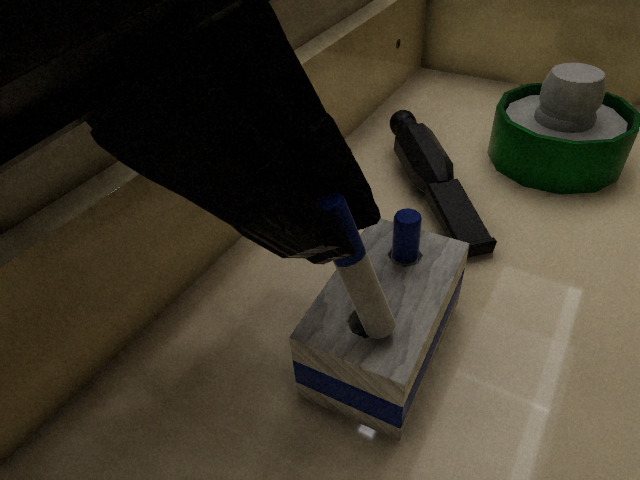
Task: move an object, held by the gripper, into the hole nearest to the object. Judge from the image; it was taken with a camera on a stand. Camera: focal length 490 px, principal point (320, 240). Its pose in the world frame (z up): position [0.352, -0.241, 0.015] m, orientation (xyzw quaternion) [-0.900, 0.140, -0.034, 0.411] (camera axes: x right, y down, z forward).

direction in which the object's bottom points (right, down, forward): [0.36, 0.78, 0.51]
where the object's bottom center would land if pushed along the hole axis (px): (380, 334)
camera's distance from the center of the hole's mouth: 14.8 cm

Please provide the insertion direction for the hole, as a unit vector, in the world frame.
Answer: [0.00, 0.00, -1.00]

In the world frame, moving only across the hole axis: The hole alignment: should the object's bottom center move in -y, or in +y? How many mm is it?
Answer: 6 mm +y

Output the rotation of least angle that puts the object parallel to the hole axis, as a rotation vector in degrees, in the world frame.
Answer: [12, 15, 0]

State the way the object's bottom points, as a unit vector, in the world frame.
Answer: [0.26, -0.21, -0.94]

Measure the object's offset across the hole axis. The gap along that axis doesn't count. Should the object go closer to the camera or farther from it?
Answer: Farther

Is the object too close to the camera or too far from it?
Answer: Too close

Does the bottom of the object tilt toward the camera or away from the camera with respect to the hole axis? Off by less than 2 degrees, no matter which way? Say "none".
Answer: toward

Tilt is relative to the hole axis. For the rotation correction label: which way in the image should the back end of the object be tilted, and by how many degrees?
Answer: Right, 19°

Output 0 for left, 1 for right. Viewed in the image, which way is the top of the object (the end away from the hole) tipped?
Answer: 0
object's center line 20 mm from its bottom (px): (358, 275)
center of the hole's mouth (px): (366, 321)
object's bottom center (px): (380, 327)
